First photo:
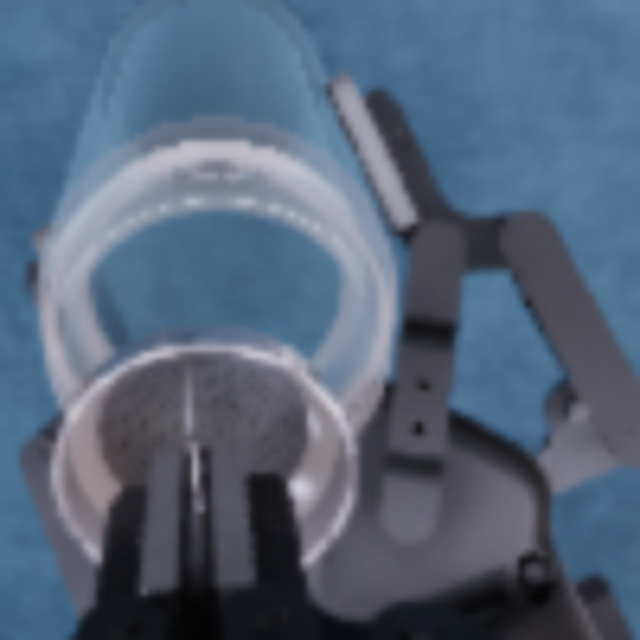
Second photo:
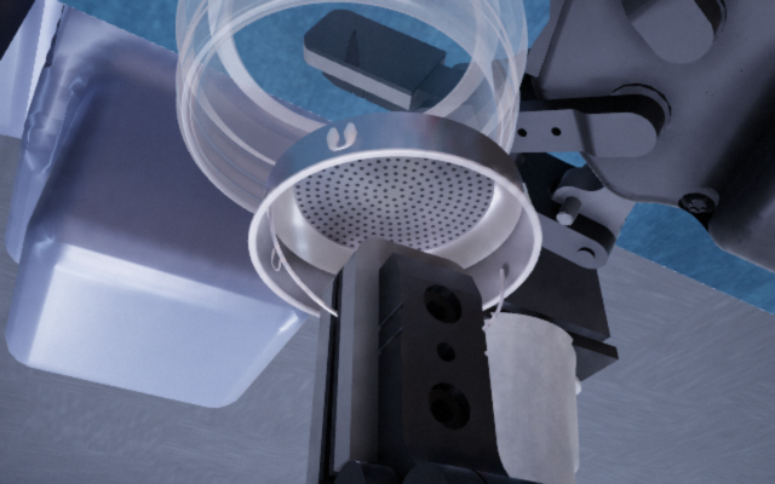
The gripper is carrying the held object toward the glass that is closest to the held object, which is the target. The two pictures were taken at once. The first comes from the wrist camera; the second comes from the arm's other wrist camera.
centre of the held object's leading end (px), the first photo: (203, 431)
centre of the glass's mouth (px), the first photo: (217, 356)
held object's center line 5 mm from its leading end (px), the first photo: (204, 446)
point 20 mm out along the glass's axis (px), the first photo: (219, 413)
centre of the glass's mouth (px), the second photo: (347, 137)
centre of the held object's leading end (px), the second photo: (393, 192)
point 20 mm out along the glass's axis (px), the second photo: (340, 221)
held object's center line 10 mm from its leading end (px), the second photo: (394, 234)
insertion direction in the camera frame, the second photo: [0.02, -0.79, 0.62]
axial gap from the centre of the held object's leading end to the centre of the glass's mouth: 5.6 mm
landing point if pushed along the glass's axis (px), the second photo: (394, 171)
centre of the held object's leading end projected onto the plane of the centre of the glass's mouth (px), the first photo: (203, 415)
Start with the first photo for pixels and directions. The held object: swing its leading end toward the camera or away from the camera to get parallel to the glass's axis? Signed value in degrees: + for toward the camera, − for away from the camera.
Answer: -1.4
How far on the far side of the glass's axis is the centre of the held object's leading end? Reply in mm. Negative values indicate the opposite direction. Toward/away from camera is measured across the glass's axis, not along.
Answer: +12.0
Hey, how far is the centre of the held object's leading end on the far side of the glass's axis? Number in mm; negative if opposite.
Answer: +12.0
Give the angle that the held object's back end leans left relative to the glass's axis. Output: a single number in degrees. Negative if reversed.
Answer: -0.9
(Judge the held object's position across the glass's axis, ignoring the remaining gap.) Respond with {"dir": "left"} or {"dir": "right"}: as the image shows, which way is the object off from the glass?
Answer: {"dir": "left"}
